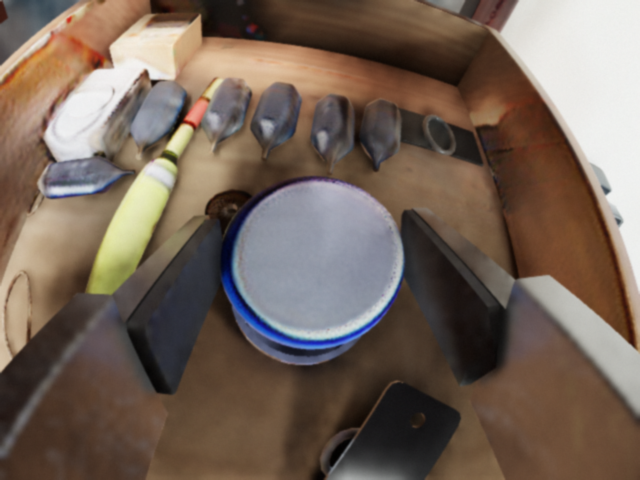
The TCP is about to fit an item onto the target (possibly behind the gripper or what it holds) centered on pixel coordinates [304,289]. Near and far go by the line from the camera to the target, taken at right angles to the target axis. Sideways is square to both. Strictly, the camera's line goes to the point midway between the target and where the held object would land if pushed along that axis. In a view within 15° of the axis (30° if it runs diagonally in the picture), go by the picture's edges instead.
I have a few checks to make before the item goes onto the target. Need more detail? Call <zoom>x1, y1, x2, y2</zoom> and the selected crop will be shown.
<zoom>150, 140, 490, 480</zoom>
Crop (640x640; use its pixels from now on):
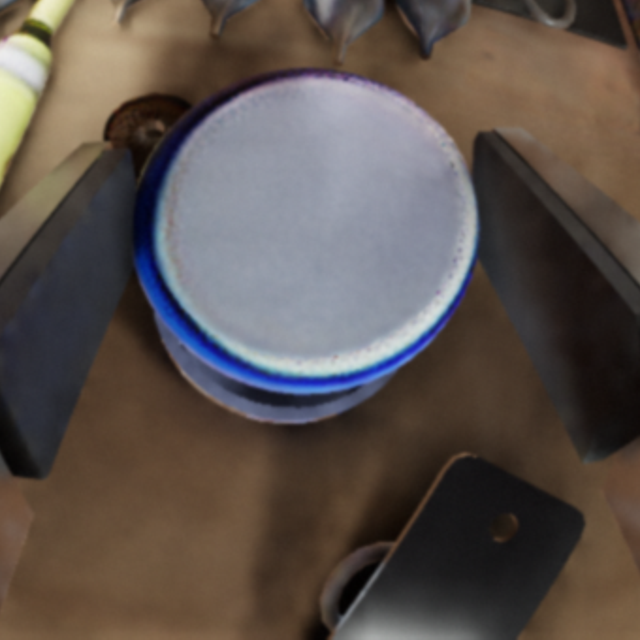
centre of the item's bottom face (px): x=305, y=224
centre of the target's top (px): x=290, y=281
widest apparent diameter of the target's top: 276 px
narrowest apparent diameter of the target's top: 257 px
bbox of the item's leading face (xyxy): [140, 90, 471, 393]
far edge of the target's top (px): x=335, y=171
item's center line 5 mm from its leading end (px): x=304, y=208
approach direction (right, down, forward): [-0.19, 0.46, 0.87]
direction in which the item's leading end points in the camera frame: [-0.01, 0.47, 0.88]
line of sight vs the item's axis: 25°
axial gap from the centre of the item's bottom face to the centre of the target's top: 16.3 mm
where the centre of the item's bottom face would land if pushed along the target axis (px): x=288, y=265
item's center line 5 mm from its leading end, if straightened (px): x=311, y=208
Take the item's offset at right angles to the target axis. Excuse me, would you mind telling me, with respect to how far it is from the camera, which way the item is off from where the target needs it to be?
Too far from the camera
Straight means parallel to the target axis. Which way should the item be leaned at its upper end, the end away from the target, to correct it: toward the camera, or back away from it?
Back away from it
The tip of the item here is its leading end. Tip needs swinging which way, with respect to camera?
Toward the camera.
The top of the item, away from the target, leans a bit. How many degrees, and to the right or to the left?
10° to the left
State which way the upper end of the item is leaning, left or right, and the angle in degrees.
Left, 10 degrees
